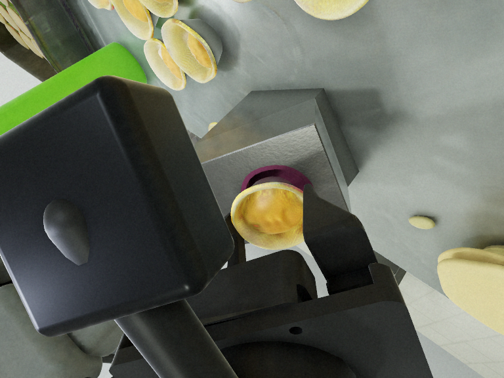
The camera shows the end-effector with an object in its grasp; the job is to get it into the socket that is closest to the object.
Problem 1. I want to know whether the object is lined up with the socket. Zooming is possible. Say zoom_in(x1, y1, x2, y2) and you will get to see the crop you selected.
zoom_in(200, 120, 350, 270)
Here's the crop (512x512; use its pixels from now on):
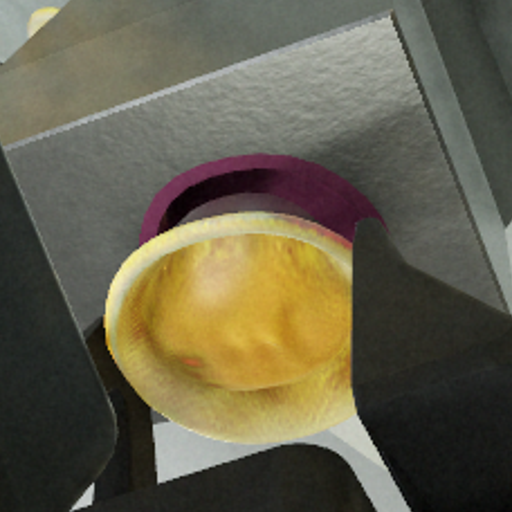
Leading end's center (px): x=248, y=259
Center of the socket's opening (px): x=264, y=263
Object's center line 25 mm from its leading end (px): x=250, y=345
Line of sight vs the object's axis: 36°
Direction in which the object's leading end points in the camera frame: [0.04, -0.57, 0.82]
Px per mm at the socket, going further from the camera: 3.9
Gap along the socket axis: 7 mm
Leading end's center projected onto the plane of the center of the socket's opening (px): x=252, y=238
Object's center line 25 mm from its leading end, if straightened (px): x=234, y=348
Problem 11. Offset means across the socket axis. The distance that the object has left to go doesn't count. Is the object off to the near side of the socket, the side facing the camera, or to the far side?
near
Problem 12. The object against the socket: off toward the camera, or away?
toward the camera
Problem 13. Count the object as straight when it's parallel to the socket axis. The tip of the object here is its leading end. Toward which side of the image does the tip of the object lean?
Left
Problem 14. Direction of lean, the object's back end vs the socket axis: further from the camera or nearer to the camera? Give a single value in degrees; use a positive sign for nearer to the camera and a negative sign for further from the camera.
3
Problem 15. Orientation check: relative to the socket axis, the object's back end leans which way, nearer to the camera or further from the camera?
Nearer
